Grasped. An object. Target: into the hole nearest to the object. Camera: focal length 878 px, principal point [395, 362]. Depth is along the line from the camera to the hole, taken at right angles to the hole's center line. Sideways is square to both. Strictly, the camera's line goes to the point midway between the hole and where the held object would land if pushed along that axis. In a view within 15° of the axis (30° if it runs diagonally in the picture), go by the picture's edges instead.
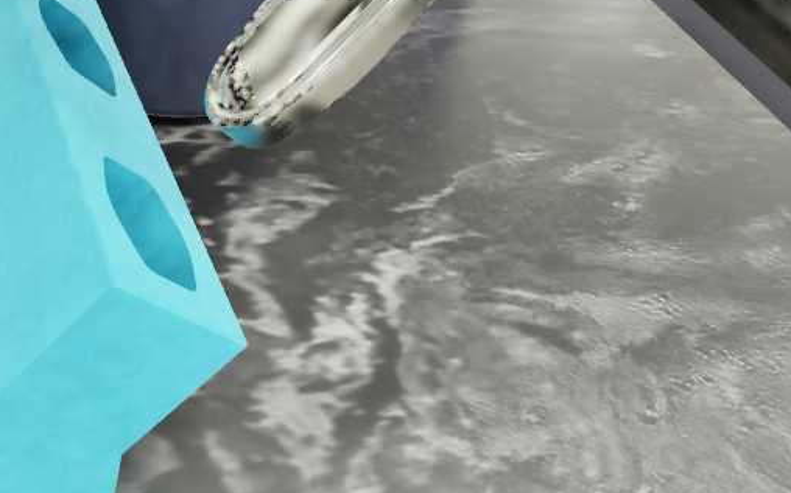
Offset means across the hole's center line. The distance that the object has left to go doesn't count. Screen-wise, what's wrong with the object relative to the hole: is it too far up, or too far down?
It's too far up on the screen.
